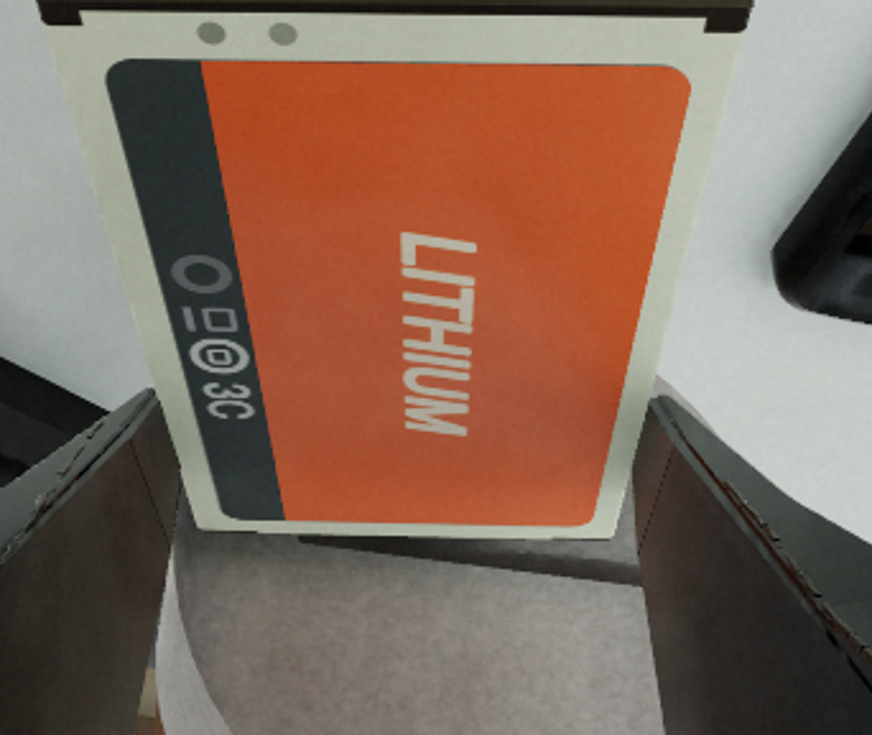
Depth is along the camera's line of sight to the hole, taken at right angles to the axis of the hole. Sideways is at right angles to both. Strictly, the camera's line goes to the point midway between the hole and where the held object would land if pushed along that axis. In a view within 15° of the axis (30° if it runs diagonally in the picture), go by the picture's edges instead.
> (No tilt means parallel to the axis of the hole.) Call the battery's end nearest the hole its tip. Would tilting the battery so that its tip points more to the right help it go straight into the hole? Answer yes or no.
no
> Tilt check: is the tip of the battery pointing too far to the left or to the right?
right
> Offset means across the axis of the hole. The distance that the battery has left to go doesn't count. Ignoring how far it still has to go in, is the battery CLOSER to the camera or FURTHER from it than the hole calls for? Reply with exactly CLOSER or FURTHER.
CLOSER
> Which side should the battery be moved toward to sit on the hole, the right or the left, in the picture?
right
